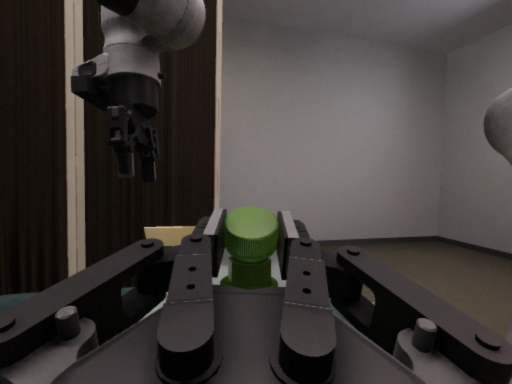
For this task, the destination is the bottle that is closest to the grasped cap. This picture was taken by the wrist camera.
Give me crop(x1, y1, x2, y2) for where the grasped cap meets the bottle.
crop(190, 210, 290, 310)
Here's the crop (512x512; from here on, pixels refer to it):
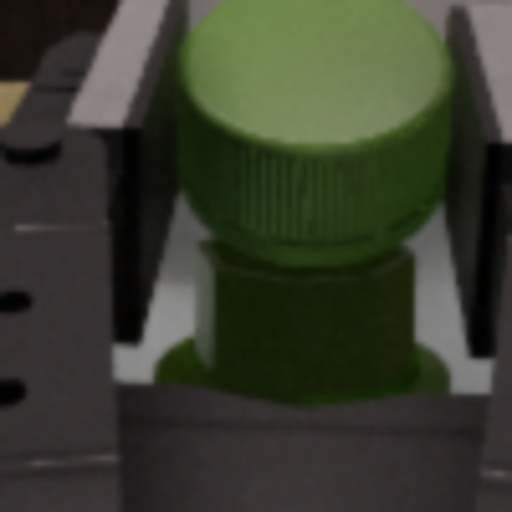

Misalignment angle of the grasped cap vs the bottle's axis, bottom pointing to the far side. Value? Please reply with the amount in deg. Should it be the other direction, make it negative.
31

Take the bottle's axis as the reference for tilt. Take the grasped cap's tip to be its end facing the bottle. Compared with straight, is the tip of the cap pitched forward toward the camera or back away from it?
The tip is pitched back away from the camera.

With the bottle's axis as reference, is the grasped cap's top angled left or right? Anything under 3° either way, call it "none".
none

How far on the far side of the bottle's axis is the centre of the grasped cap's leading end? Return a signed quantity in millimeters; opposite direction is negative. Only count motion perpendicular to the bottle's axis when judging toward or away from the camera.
-0.2

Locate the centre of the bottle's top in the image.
(305, 248)

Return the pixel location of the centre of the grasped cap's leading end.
(312, 165)

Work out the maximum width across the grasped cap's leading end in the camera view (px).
268 px

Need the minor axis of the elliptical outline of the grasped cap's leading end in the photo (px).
189 px

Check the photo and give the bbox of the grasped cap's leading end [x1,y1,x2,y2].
[177, 78, 446, 267]

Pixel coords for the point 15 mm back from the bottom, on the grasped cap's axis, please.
(315, 62)

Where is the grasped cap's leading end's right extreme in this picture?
(446, 168)

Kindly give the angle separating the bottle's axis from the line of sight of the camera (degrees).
73°

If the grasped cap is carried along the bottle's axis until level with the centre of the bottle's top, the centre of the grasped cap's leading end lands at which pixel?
(310, 249)
